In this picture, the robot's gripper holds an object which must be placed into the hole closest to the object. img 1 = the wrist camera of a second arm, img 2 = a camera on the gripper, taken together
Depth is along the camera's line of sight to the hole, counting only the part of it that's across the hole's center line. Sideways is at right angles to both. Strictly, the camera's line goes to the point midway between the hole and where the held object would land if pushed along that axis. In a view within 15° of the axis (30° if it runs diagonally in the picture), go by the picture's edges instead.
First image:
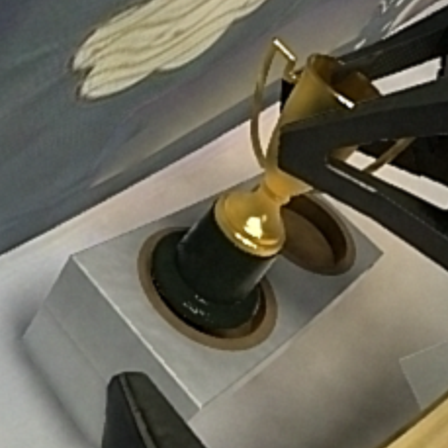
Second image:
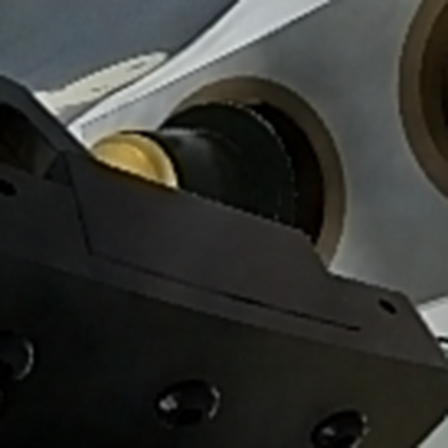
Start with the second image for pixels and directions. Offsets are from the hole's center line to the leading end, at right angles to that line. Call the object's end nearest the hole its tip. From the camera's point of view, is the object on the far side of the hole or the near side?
The far side
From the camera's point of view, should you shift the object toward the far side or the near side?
The near side
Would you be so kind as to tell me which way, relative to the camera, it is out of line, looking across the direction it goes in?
Away from the camera
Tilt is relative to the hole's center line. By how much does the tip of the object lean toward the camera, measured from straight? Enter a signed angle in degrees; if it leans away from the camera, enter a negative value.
-2°
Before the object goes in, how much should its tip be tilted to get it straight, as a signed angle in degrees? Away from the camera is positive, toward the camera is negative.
-2°
